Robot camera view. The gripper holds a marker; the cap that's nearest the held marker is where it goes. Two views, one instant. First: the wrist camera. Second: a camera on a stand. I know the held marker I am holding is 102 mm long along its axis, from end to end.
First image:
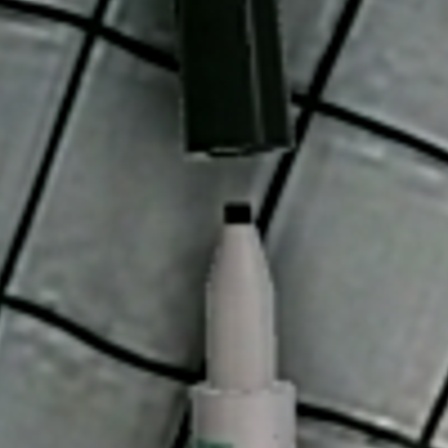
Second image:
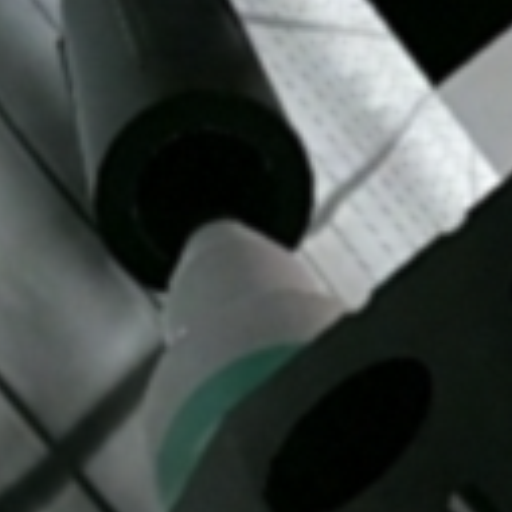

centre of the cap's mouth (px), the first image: (239, 153)
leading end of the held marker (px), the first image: (238, 203)
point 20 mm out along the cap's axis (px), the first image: (249, 286)
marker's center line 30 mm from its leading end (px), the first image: (242, 404)
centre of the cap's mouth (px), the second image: (206, 199)
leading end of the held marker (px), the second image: (215, 237)
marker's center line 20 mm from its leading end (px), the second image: (259, 361)
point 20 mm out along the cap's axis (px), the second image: (253, 327)
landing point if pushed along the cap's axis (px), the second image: (199, 193)
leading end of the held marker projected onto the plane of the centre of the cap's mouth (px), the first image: (234, 153)

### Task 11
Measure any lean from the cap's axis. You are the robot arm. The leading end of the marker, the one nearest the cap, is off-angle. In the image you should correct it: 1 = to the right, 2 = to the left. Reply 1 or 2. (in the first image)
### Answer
2

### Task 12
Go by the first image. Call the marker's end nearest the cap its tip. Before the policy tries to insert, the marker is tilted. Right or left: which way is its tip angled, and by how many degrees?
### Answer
Right, 3 degrees

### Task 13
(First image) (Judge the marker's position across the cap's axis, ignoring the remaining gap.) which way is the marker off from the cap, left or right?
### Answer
left

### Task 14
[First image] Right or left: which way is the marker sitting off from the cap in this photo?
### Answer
left
